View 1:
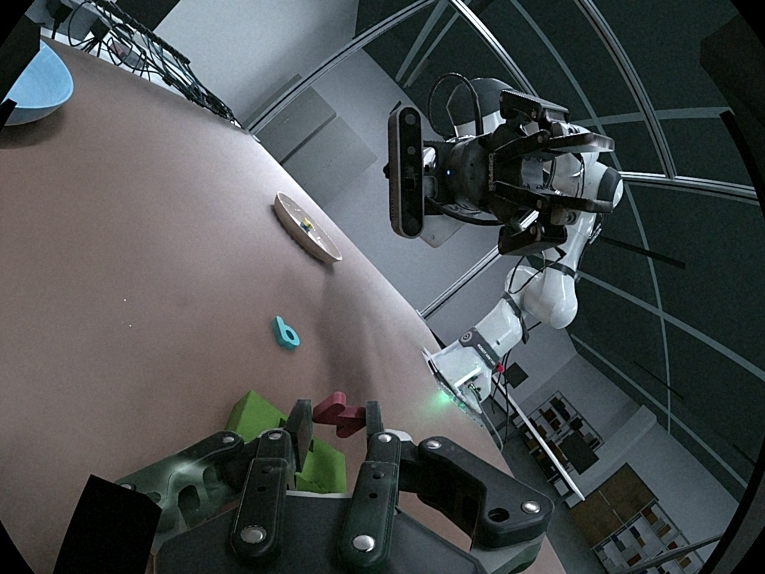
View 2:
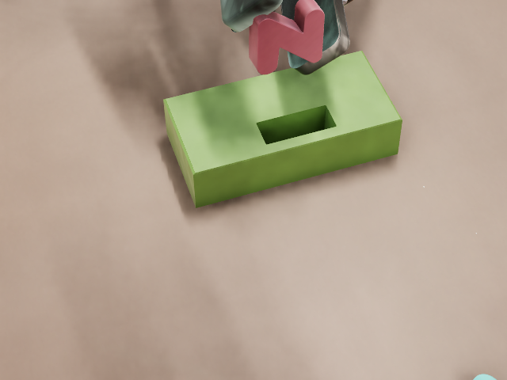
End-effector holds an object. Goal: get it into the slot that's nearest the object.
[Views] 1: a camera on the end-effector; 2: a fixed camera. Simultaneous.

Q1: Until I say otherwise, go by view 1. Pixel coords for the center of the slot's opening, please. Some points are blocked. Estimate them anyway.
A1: [296, 435]

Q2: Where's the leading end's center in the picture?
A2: [327, 425]

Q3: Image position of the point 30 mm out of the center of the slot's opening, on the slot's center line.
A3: [331, 410]

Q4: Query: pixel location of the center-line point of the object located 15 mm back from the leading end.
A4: [345, 412]

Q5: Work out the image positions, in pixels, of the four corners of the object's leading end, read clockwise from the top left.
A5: [311, 410], [343, 428], [342, 439], [310, 421]

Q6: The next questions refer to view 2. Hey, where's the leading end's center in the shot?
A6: [285, 63]

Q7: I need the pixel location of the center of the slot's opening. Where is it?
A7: [296, 124]

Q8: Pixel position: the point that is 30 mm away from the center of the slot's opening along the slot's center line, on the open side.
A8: [298, 64]

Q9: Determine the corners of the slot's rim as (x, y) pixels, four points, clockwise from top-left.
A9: [255, 122], [325, 104], [336, 126], [266, 144]

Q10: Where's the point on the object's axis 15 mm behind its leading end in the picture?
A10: [286, 26]

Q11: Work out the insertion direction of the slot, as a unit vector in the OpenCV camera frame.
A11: [0.01, 0.63, 0.77]

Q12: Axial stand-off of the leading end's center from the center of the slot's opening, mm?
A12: 24.8 mm

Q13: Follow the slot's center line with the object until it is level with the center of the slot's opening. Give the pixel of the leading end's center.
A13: [284, 113]

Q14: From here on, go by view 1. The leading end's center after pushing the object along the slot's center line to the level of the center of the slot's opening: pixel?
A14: [298, 445]

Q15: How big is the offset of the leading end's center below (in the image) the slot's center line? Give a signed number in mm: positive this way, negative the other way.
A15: 5.4

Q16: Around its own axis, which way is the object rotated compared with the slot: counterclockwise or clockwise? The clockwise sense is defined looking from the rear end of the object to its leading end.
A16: Counterclockwise

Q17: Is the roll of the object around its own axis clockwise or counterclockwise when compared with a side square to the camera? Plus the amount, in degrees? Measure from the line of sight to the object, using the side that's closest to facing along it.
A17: 36° counterclockwise

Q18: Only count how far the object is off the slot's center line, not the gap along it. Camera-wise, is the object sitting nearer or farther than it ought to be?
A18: nearer

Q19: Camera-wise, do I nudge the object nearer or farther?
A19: farther

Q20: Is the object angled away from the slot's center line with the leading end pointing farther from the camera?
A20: Yes

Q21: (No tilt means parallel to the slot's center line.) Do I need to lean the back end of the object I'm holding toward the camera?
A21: No.

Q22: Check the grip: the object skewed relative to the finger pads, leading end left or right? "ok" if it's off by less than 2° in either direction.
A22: Left
